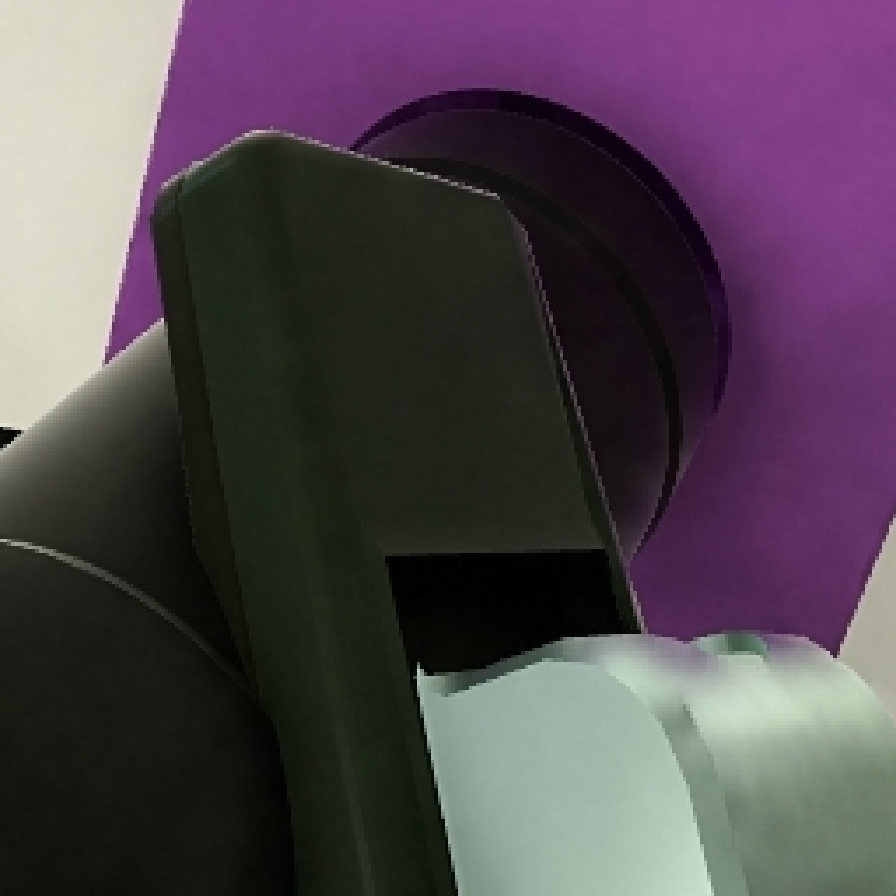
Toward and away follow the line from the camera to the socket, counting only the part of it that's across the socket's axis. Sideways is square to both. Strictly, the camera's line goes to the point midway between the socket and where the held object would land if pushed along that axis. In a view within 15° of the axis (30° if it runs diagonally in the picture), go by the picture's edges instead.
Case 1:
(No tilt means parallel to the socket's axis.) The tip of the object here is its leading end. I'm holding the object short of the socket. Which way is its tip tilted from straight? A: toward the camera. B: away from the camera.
B
